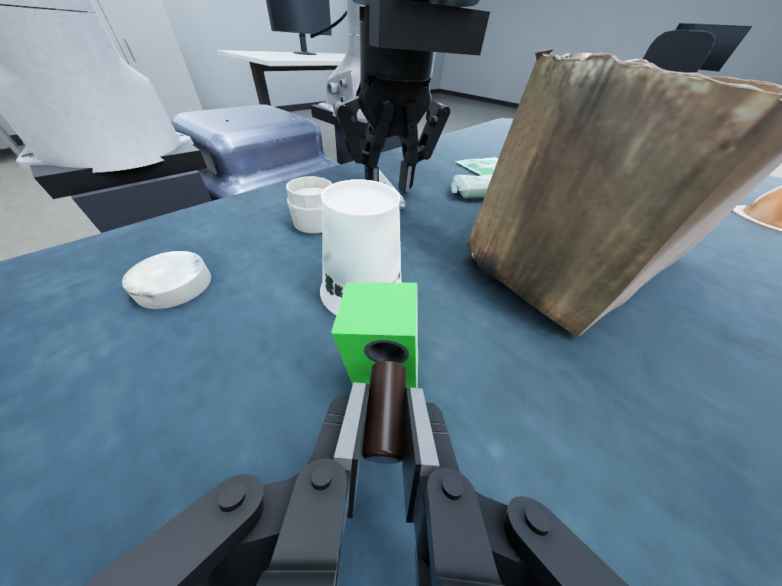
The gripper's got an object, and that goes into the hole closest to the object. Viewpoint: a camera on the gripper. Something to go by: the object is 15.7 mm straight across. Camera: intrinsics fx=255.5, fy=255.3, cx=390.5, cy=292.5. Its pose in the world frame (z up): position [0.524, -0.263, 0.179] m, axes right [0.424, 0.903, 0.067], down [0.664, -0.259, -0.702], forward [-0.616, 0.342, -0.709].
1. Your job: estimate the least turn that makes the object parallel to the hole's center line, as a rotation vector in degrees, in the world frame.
[-1, -1, -2]
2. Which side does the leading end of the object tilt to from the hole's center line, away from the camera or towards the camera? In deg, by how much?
towards, 1°
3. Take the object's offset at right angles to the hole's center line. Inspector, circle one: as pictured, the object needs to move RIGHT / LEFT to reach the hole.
Left
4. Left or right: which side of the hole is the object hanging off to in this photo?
right
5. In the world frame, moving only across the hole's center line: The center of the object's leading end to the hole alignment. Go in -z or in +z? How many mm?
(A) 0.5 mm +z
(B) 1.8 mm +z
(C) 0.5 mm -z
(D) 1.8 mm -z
B
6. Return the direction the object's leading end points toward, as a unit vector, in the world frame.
[-0.88, 0.47, 0.02]
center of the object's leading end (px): (388, 369)
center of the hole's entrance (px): (386, 353)
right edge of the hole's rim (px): (404, 355)
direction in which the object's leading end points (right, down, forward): [0.06, -0.72, 0.69]
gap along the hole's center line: 6.9 mm
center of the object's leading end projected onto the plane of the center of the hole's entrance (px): (390, 355)
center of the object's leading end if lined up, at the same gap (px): (384, 367)
